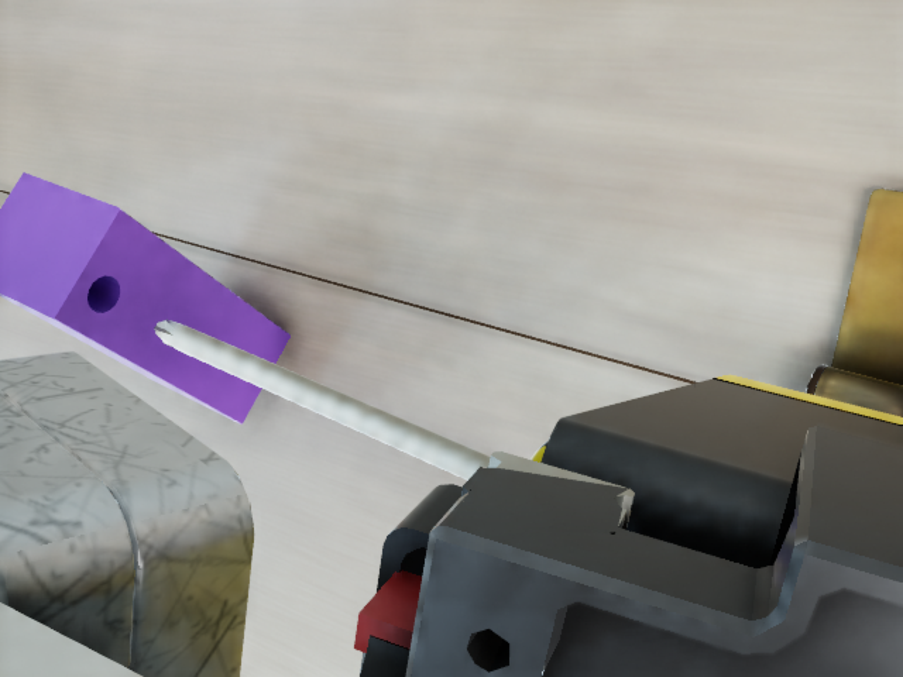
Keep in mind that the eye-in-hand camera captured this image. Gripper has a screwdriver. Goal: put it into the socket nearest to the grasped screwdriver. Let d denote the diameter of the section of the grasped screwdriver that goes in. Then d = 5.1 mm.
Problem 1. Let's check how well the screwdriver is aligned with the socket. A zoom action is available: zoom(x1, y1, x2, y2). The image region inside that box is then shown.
zoom(70, 190, 300, 420)
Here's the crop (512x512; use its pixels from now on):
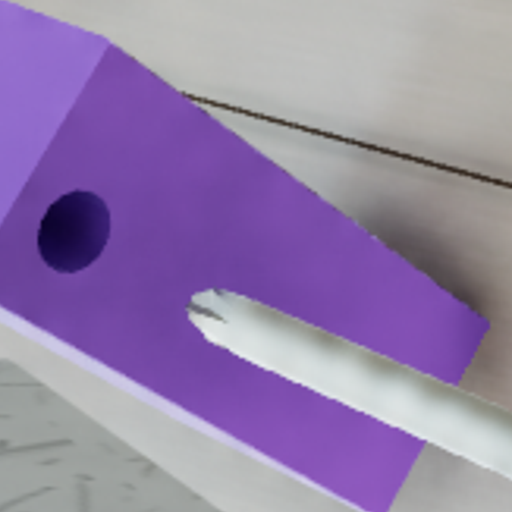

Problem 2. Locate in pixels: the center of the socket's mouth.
(74, 231)

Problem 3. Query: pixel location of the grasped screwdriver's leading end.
(192, 304)

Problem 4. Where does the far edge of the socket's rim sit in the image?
(105, 245)

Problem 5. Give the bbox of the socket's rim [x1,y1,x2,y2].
[37, 189, 111, 273]

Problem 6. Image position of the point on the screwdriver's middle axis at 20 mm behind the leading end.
(342, 370)

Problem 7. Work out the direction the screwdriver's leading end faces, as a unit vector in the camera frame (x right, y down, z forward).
[-0.81, -0.30, 0.51]

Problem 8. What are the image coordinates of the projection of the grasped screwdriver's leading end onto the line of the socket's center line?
(185, 280)

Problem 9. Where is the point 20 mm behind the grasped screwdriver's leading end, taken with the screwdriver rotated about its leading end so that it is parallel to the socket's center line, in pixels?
(340, 370)

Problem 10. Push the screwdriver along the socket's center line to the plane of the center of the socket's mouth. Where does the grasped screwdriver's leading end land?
(82, 254)

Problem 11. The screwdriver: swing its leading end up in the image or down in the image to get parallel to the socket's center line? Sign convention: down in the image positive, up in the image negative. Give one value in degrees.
0

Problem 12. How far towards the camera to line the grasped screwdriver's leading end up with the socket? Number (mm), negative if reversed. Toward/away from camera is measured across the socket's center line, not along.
2

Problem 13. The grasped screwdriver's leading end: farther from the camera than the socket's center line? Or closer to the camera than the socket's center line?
farther

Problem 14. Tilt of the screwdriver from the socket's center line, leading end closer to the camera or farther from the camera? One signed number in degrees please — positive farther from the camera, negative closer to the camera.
-1
